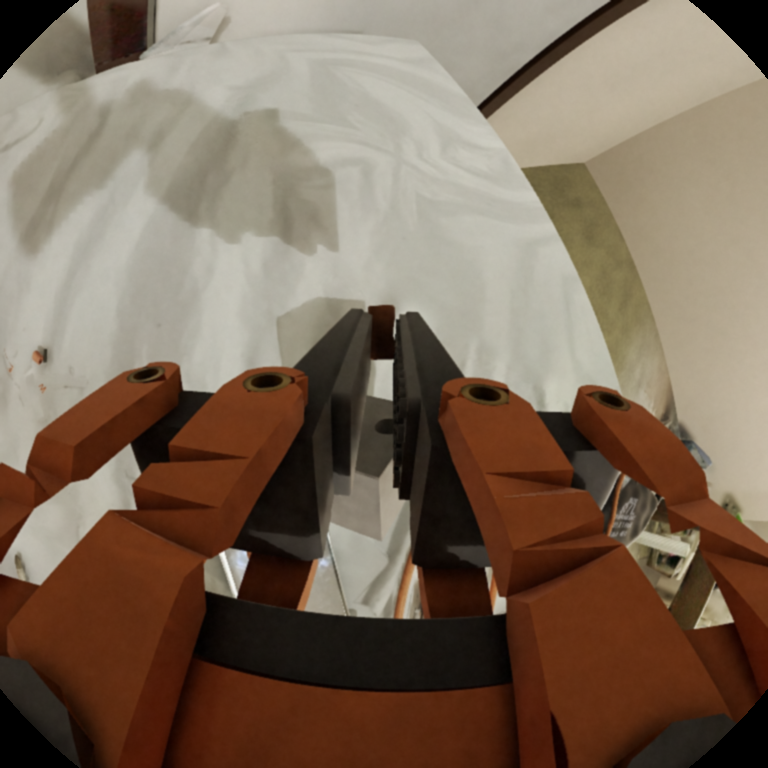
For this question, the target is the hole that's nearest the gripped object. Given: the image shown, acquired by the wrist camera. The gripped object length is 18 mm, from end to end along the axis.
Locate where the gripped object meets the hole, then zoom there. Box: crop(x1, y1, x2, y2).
crop(220, 220, 510, 510)
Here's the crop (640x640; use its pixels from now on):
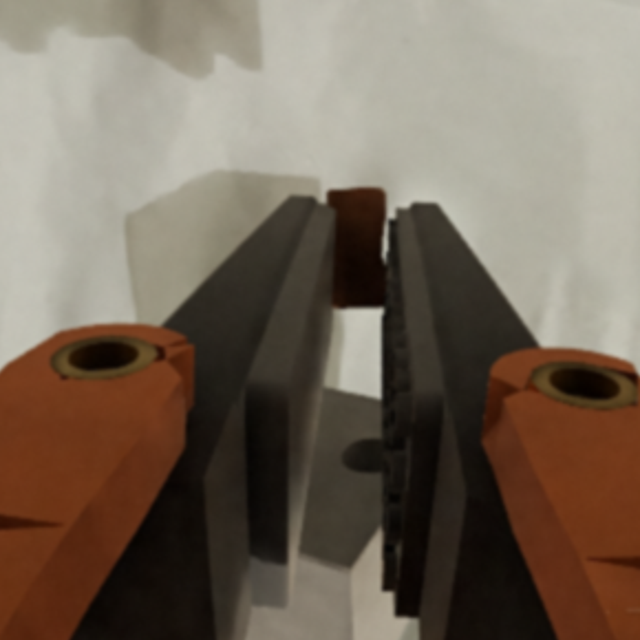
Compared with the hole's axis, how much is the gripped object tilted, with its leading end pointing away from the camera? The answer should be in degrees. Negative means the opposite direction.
-15.4
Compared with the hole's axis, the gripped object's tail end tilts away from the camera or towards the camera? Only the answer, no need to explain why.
away
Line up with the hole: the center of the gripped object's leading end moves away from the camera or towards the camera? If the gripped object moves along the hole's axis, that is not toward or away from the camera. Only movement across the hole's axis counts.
away
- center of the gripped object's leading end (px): (360, 309)
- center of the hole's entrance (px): (373, 455)
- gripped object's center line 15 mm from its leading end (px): (357, 206)
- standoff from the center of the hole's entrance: 32 mm
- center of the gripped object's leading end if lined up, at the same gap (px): (370, 285)
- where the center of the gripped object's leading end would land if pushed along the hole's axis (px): (364, 486)
